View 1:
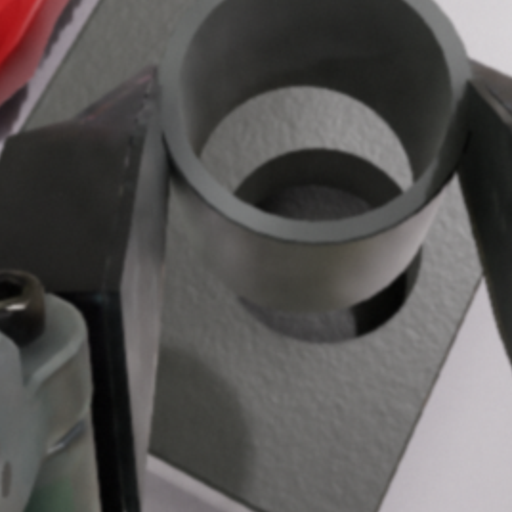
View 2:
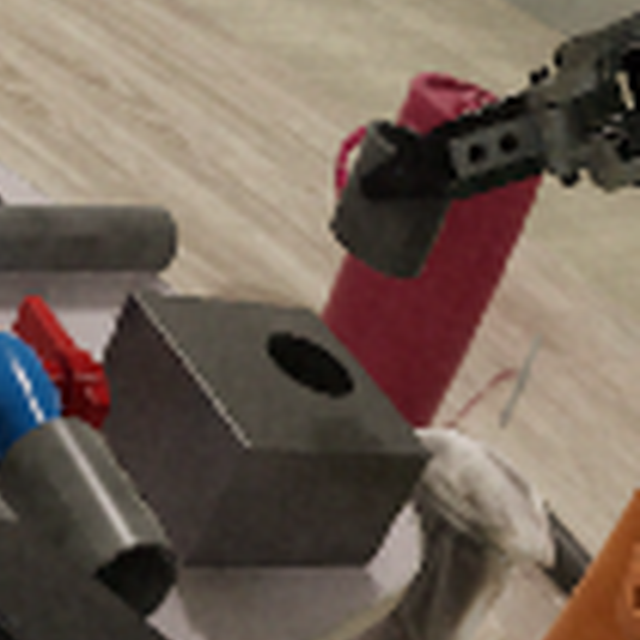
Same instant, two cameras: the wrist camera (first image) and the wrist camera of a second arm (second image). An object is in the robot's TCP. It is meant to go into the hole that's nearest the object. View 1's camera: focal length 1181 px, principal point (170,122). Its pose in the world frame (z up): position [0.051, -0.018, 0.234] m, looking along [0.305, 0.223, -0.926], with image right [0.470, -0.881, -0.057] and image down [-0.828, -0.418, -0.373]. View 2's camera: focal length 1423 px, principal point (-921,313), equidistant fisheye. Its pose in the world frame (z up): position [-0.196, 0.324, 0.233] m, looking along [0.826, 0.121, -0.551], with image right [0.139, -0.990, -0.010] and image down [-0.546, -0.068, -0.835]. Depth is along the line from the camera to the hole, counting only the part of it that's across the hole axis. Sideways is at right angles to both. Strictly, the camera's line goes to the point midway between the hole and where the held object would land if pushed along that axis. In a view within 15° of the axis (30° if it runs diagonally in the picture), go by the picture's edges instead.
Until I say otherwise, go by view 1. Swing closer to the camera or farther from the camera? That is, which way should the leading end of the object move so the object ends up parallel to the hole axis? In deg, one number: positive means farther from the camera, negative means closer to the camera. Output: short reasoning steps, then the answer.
If it were straight, the object would be seen about 19° from end-on
It's seen about 18° from end-on
Its rear end leans 19 - 18 = 1° closer to the camera, so its leading end points farther from the camera
Answer: -1
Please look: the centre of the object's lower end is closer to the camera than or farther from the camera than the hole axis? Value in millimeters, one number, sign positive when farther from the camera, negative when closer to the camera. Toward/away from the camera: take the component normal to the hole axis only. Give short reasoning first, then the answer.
View 1: leading end at (303,187), hole at (320,242)
View 2: leading end at (375,248), hole at (310,364)
Let g be the gap along the axis, d the offset away from view 1's camera, and s the offset to the right in view 1
s ≈ -3.8 mm
In view 1 it looks 6.5 mm out along the axis: 0.29 g + 0.96 d + 0.03 s = 6.5
In view 2 it looks 39.2 mm out along the axis: 0.92 g + 0.18 d + 0.35 s = 39.2
Solving: g = 45.4 mm, d = -6.8 mm
Answer: -6.8
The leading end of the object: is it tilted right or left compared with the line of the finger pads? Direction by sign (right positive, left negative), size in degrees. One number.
0
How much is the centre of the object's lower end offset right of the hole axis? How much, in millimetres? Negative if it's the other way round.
-3.8
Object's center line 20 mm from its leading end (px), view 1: (309,133)
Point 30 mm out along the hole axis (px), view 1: (332,183)
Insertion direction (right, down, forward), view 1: [0.06, 0.37, 0.93]
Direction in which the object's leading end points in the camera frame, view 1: [0.07, 0.35, 0.93]
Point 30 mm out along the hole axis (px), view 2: (347,280)
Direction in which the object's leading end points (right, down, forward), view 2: [0.02, 0.82, 0.57]
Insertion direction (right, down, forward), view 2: [0.01, 0.83, 0.55]
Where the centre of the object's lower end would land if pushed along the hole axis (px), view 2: (317,378)
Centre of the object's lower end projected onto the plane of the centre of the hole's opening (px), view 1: (290,276)
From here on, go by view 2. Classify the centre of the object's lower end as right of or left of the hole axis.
Right
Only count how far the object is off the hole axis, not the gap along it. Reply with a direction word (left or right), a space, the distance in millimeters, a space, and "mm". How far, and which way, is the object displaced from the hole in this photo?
right 4.2 mm
